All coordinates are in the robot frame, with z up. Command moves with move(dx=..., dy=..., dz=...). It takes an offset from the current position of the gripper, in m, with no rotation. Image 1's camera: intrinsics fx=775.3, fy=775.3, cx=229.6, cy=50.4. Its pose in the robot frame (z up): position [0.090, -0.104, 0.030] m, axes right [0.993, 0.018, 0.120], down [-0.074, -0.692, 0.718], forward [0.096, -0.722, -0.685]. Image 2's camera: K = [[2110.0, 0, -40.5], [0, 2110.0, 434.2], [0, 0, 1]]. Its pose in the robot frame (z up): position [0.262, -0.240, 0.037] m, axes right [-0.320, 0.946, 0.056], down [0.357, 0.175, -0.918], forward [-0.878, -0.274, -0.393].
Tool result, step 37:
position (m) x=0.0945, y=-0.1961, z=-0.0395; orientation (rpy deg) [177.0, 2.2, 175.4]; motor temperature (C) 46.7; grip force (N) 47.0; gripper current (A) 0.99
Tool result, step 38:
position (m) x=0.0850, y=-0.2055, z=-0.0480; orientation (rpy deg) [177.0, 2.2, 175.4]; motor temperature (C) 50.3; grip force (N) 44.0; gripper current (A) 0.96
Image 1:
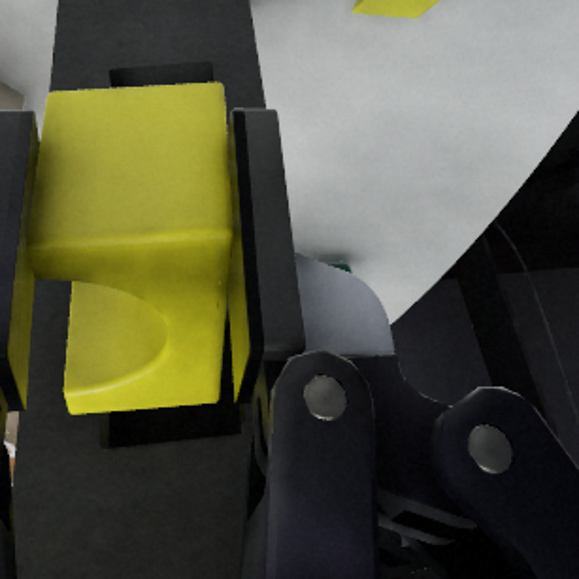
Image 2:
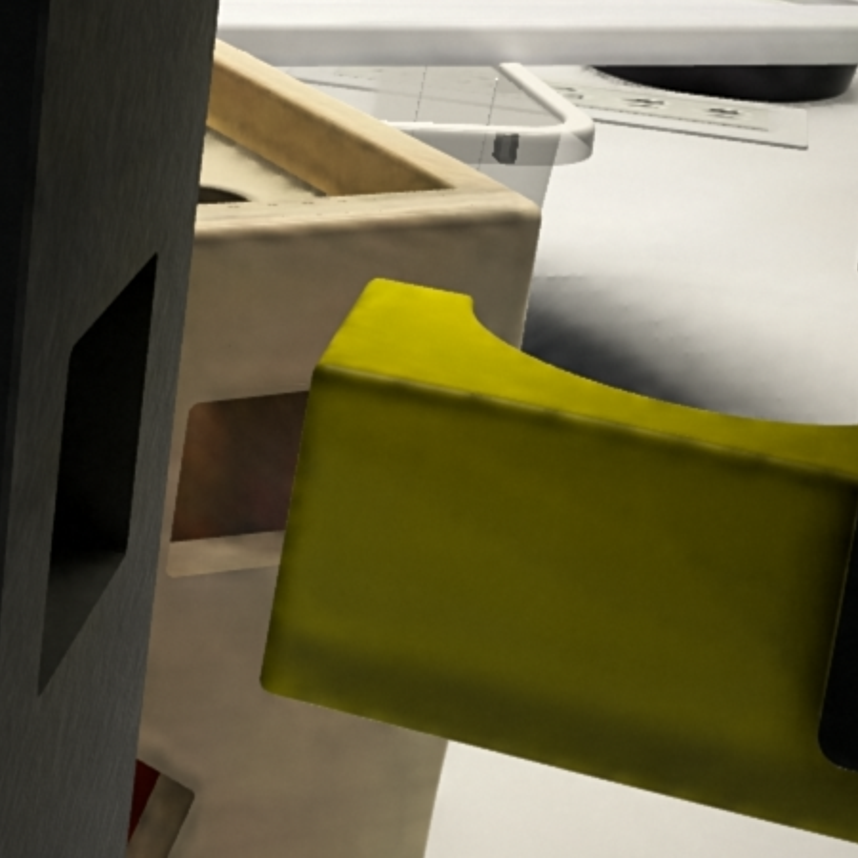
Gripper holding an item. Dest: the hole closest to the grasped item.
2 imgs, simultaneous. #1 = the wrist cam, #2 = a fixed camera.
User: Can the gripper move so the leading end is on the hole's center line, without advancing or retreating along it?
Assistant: move(dx=0.0048, dy=0.0000, dz=-0.0008)
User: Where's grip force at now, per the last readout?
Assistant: 44.0 N
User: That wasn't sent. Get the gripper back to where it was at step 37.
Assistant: move(dx=0.0095, dy=0.0094, dz=0.0085)
